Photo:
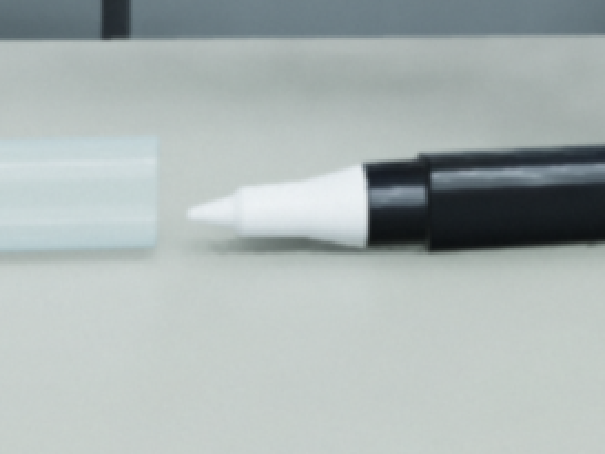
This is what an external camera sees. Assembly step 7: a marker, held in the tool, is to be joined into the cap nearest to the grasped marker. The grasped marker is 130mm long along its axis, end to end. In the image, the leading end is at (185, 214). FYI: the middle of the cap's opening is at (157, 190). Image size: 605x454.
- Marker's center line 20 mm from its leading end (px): (388, 204)
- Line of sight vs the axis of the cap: 89°
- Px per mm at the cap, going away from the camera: 0.1
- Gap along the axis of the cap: 3 mm
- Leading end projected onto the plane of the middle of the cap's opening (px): (157, 215)
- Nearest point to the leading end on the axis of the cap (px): (185, 190)
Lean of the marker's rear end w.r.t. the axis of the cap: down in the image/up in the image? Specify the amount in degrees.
Up, 1°
